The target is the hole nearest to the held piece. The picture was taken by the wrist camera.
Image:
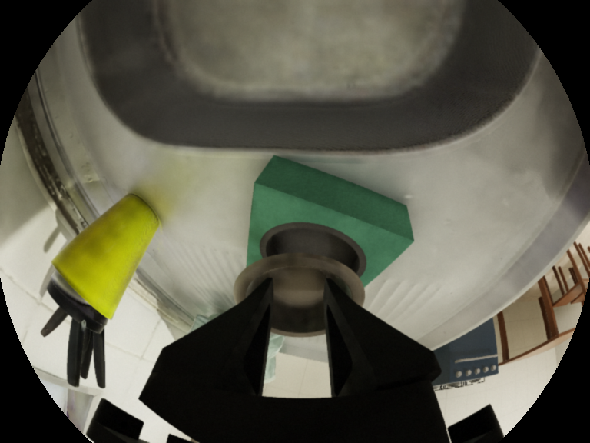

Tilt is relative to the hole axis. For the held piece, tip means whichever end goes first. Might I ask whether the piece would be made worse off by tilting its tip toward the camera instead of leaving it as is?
No
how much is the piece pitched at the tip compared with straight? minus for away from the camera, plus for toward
-17.6°
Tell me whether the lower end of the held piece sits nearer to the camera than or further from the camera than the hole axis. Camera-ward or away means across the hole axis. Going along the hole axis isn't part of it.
further
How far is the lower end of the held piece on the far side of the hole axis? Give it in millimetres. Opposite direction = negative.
+9.6
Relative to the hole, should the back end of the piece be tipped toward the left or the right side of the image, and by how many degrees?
Toward the left side, 9.3 degrees
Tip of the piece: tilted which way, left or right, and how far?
9.3° to the left
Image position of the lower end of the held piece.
(299, 282)
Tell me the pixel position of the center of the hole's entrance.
(311, 261)
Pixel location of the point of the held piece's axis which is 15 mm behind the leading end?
(298, 302)
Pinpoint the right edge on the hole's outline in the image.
(357, 272)
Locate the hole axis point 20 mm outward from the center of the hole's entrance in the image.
(303, 292)
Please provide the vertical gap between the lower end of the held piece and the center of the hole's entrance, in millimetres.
9.9 mm
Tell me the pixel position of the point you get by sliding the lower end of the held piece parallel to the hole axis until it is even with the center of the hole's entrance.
(303, 268)
